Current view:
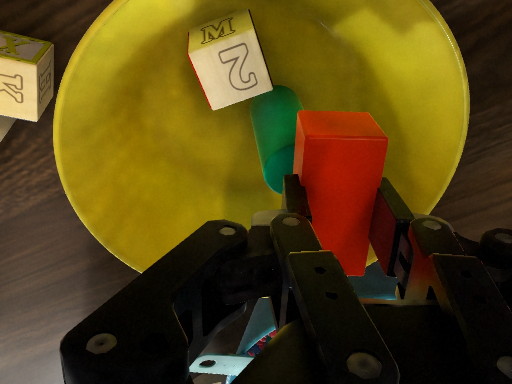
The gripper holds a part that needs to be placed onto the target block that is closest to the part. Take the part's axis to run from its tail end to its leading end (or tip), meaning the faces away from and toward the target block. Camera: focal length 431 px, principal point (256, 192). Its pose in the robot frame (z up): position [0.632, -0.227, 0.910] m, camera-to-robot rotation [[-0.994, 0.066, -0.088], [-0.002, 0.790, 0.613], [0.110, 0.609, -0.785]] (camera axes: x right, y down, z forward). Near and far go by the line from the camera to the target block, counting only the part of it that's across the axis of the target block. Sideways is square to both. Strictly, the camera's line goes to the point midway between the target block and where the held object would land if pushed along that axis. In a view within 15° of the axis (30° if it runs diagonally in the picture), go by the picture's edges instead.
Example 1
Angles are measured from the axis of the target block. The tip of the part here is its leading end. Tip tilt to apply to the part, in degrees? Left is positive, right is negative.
+2°

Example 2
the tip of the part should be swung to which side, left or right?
left

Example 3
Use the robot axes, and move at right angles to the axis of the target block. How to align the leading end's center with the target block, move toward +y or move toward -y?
+y

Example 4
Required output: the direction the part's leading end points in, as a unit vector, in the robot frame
[-0.11, 0.17, -0.98]

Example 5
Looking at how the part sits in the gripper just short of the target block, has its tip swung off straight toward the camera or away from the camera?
Its tip has swung 12° away from the camera.

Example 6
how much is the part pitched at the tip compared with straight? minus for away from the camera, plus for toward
-12°

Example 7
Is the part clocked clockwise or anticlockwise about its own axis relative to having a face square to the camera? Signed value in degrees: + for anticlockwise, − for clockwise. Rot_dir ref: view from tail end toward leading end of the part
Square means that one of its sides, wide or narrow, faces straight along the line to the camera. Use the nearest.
-22

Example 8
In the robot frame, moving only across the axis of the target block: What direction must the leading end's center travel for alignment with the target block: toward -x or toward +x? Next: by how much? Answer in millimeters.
12 mm +x

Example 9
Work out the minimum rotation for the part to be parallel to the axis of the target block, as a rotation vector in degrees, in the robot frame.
[-10, -6, 0]
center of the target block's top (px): (295, 171)
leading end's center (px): (325, 177)
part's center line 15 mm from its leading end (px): (330, 194)
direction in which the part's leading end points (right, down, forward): [0.00, -0.47, 0.89]
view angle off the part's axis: 27 degrees
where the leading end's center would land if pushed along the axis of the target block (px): (321, 167)
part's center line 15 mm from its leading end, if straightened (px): (334, 199)
